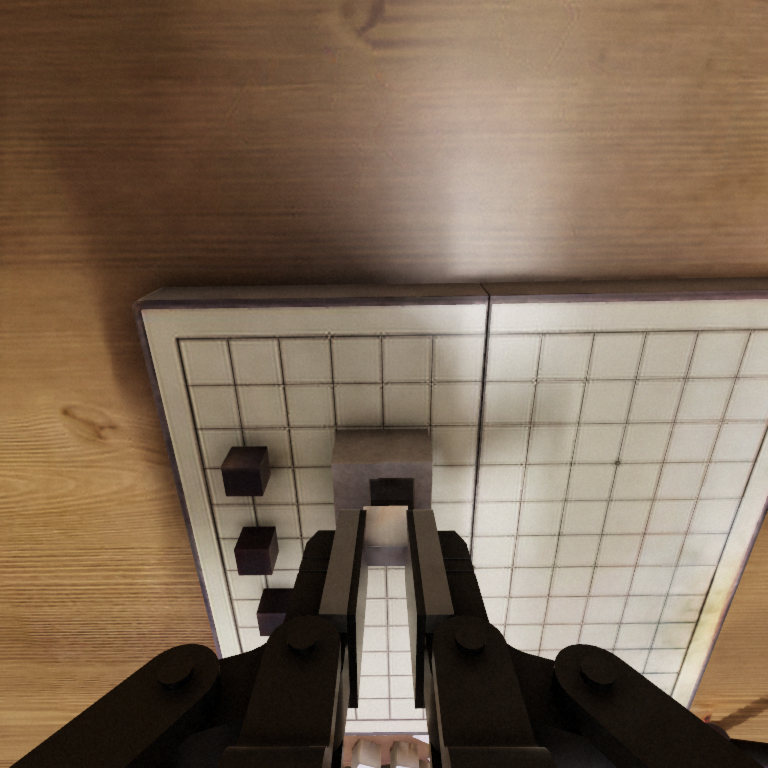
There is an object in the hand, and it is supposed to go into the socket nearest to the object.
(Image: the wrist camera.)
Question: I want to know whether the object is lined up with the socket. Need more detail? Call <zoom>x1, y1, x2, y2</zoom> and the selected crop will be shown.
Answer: <zoom>330, 480, 450, 600</zoom>
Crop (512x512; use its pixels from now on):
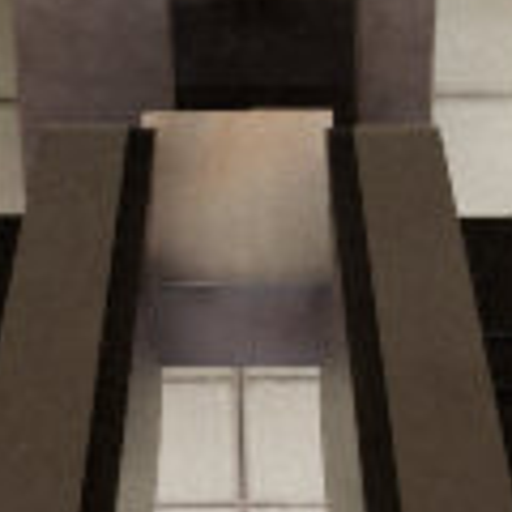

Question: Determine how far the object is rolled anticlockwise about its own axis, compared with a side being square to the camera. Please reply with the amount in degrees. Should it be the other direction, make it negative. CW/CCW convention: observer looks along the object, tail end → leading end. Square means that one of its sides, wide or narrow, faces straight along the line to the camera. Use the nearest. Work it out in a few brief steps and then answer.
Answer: Across its leading end, its midline runs from (147, 157) to (332, 155)
Square to the camera, that would run from (147, 155) to (332, 157)
So it's rolled about 2° anticlockwise
Answer: 2

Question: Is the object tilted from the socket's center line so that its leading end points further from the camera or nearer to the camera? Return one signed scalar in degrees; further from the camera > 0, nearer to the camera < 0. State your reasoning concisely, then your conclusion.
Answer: Leading end at (240, 156)
10 mm back along its center line: (239, 316)
If it were straight, that would be at (240, 276)
The difference has a component of 49.4 px further from the camera
At about 13.65 px/mm, that's 49.4 / 13.65 = 3.6 mm
Its tail end leans asin(3.6 / 10) = 21° that way, so its leading end points nearer to the camera
Answer: -21

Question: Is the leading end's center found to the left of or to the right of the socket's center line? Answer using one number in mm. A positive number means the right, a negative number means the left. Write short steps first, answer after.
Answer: Leading end at (240, 156), socket at (264, 71)
Gap along the axis ≈ 7.7 mm
Pushed straight in, it lands at (240, 76)
Its miss has a component of 23.9 px to the left
Scale that way ≈ 15.73 px/mm
Offset = 23.9 / 15.73 = 1.5 mm
Answer: -1.5

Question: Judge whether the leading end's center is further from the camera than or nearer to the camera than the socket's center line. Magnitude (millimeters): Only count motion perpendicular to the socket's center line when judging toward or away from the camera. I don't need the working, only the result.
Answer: Further, 0.3 mm

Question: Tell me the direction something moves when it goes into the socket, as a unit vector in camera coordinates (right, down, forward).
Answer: [0.00, -0.41, 0.91]

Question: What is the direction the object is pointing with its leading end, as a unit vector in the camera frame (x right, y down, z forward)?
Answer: [0.01, -0.71, 0.70]
